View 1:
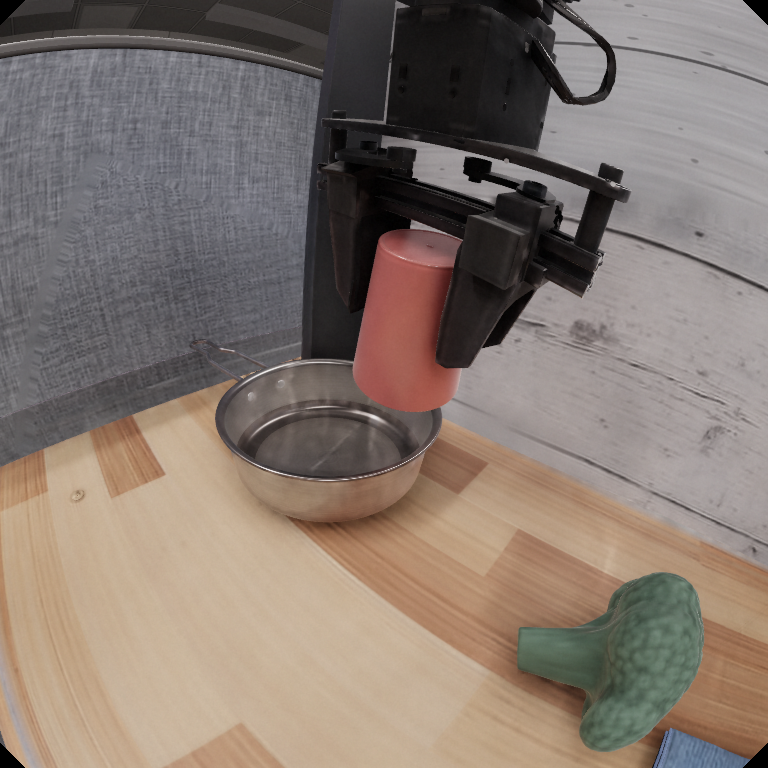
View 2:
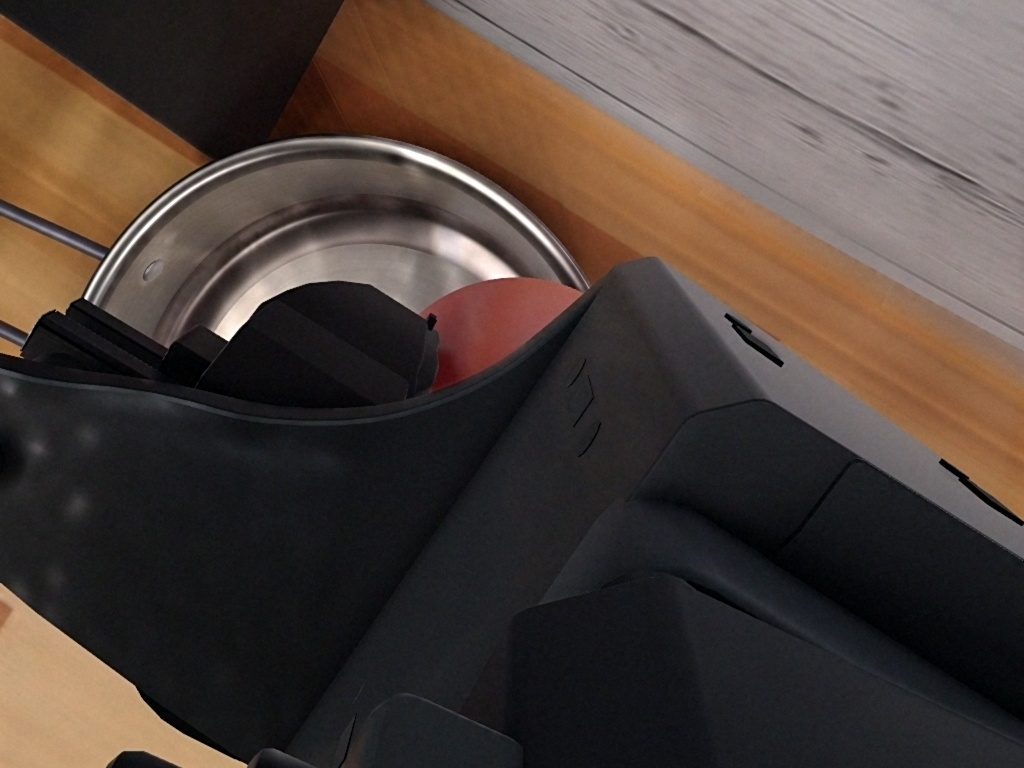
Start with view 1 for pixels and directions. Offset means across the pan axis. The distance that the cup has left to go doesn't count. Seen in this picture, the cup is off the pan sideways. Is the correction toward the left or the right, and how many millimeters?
Toward the left, 31.0 mm

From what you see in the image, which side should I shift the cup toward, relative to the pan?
The left

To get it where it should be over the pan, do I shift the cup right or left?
left

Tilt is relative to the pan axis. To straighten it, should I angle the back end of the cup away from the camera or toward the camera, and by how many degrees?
Away from the camera, 16 degrees

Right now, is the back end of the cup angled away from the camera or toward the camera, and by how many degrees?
Toward the camera, 16 degrees

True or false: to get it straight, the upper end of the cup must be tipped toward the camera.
False

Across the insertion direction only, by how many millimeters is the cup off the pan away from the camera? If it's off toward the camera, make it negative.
-4.5 mm

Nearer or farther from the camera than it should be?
nearer
